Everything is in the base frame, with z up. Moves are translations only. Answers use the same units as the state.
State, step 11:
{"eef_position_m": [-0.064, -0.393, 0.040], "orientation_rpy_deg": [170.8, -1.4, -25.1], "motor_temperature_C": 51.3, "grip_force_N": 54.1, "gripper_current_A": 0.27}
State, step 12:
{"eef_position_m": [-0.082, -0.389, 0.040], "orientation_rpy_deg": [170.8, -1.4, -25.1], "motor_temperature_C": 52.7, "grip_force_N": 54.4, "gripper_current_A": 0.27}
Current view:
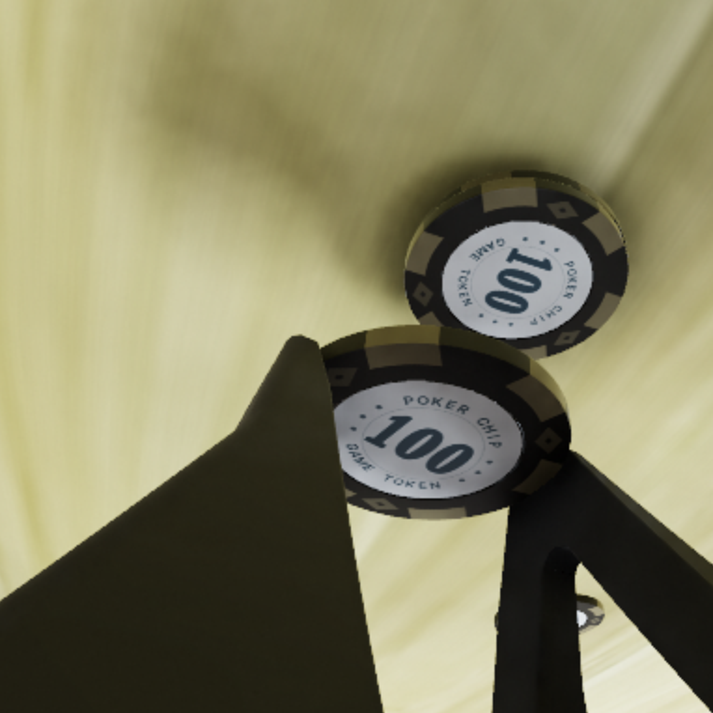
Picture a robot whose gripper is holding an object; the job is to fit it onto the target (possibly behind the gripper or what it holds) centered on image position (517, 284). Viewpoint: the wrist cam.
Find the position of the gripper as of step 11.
[-0.064, -0.393, 0.040]

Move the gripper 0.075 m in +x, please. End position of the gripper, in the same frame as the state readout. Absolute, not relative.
[-0.007, -0.389, 0.040]
